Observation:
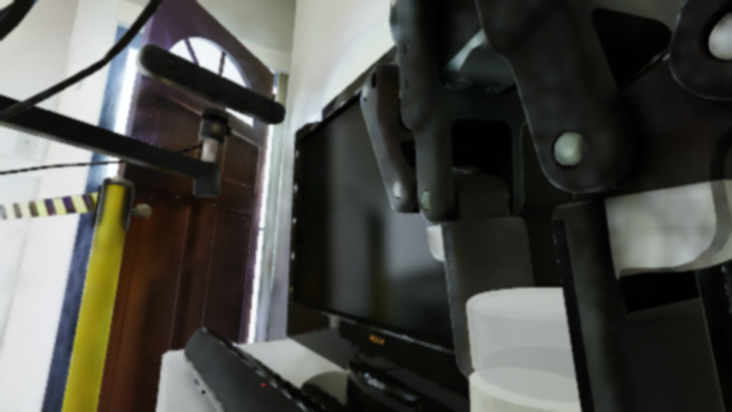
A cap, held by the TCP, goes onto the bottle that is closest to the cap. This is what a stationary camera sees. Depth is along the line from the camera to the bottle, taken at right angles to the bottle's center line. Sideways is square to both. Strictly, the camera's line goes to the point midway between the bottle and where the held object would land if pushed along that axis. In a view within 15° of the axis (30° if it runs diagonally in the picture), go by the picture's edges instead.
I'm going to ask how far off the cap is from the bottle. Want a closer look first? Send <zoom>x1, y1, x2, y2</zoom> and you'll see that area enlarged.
<zoom>392, 72, 732, 412</zoom>
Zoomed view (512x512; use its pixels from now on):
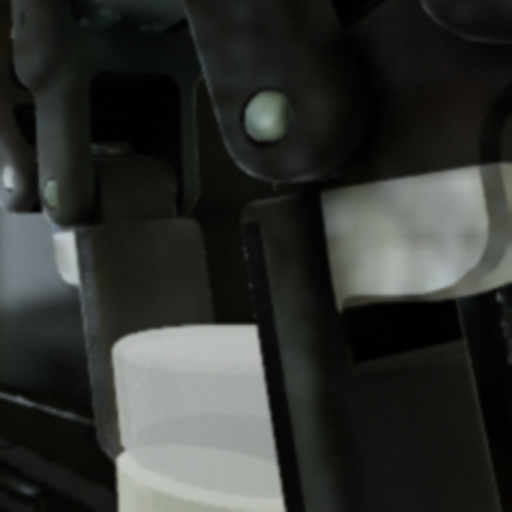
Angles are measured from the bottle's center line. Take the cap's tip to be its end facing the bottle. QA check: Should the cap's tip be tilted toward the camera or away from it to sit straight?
The tip should be tilted 6° toward the camera.
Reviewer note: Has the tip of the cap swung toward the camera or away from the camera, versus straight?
The tip has swung 6° away from the camera.
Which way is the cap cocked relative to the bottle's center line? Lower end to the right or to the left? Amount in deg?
Right, 4°
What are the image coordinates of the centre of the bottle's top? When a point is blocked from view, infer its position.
(210, 471)
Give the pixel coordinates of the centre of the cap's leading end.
(237, 445)
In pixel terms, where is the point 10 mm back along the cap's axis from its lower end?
(225, 366)
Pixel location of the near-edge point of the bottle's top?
(210, 505)
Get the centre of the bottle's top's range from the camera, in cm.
8.1 cm
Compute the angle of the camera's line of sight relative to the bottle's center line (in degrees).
74°
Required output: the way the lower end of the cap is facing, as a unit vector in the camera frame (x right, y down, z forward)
[0.09, 0.99, -0.12]
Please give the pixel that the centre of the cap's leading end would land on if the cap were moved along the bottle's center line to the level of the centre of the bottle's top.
(239, 477)
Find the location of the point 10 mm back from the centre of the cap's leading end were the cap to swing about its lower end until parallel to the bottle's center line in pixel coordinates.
(231, 365)
